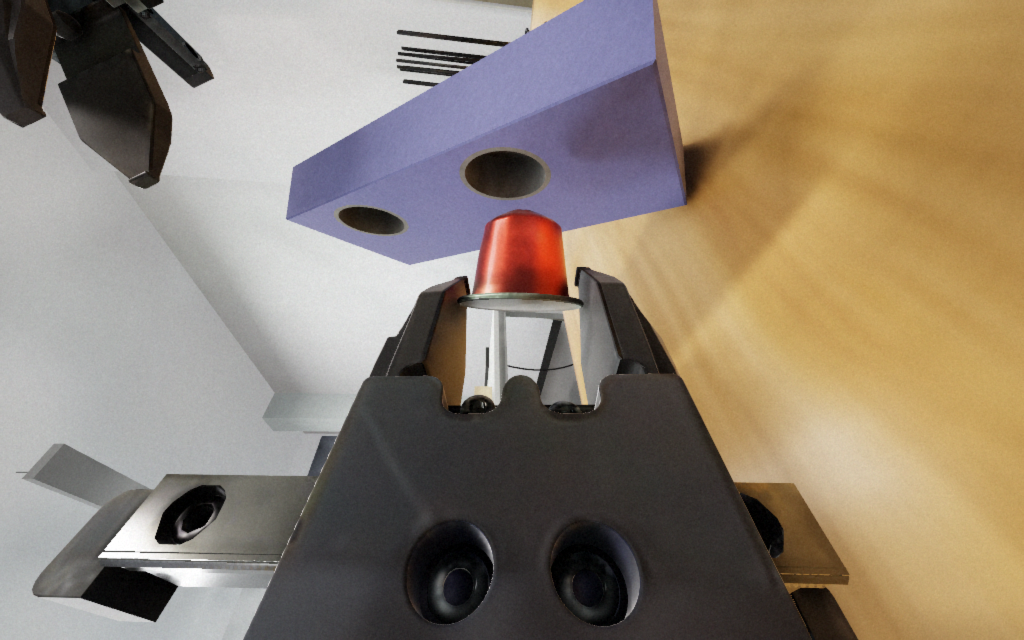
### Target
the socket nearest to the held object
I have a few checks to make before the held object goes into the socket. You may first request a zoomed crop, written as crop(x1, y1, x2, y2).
crop(320, 30, 680, 390)
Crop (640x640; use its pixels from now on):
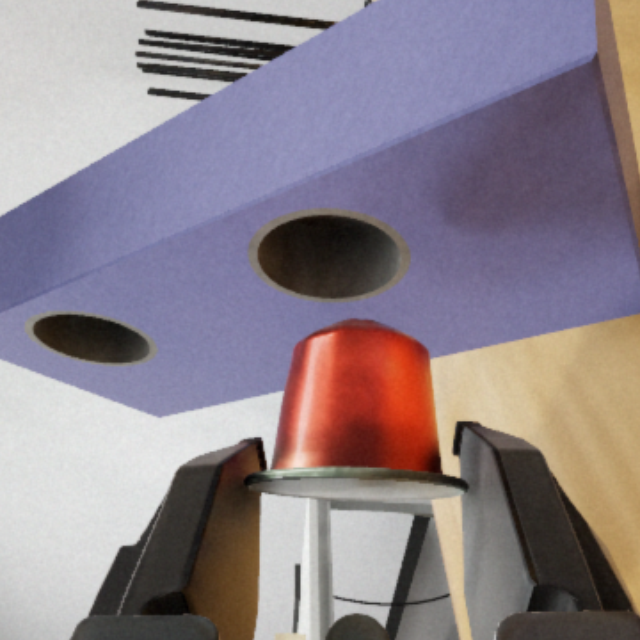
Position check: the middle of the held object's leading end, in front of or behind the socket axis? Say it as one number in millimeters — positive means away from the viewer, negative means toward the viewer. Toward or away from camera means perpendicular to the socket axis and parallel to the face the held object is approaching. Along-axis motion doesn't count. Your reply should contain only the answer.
-11.0
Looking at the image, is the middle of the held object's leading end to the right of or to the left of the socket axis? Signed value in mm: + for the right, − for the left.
+5.8
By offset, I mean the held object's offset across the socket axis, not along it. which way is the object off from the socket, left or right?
right
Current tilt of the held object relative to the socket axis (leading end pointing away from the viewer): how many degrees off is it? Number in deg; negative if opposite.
-6
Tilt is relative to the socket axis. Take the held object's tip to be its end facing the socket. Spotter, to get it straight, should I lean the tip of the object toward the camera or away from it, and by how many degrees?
Away from the camera, 6°
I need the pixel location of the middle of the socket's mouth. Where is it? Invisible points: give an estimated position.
[329, 261]
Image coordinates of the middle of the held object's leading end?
[360, 331]
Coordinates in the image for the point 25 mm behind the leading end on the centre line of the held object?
[356, 477]
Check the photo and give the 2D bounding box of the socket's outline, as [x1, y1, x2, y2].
[257, 215, 400, 298]
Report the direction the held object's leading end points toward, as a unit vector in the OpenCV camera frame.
[0.03, -1.00, 0.06]
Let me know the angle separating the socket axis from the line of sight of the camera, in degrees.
58 degrees
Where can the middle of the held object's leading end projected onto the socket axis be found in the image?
[326, 357]
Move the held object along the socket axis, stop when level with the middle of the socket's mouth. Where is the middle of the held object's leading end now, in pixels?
[361, 226]
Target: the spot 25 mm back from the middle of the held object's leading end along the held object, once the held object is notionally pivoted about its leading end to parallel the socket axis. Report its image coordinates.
[357, 474]
